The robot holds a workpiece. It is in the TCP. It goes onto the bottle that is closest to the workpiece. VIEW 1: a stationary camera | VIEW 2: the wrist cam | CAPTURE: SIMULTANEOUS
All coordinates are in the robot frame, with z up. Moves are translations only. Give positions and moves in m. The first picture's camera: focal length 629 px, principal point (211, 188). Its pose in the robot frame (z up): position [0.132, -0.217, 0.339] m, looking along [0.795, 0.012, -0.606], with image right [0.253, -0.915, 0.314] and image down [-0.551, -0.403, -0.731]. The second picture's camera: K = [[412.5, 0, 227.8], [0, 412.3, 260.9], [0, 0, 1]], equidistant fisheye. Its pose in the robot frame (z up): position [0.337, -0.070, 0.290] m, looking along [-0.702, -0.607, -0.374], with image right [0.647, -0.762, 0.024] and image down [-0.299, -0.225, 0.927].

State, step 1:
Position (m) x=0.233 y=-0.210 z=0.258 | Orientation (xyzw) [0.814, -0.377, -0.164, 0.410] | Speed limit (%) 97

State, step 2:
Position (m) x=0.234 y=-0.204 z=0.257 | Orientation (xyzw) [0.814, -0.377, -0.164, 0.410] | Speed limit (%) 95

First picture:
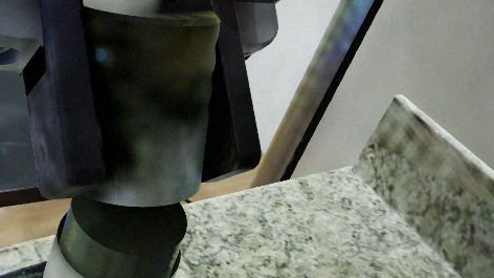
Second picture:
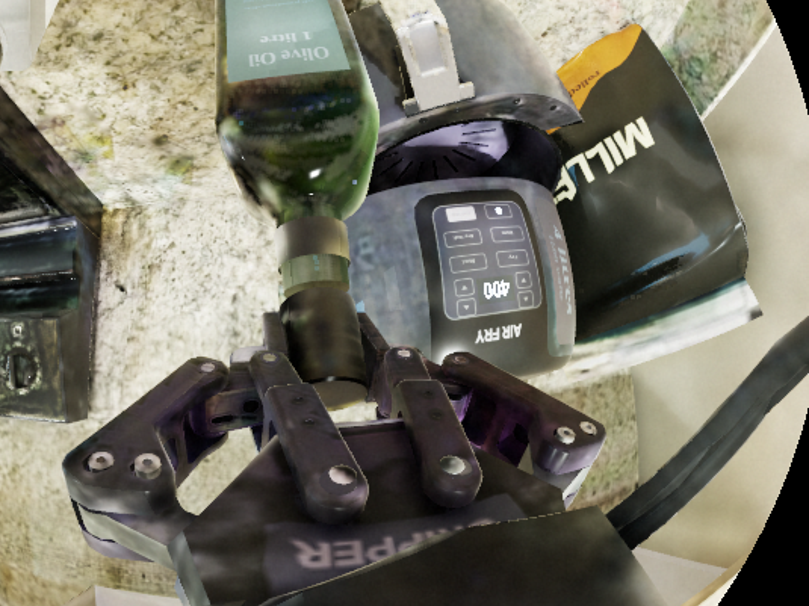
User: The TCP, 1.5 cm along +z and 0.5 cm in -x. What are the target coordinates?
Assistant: x=0.229 y=-0.204 z=0.272

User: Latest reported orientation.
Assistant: [0.814, -0.377, -0.164, 0.410]

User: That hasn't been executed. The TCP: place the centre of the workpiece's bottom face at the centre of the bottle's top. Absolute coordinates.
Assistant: x=0.233 y=-0.206 z=0.248

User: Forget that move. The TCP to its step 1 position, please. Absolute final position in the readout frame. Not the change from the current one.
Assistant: x=0.233 y=-0.210 z=0.258
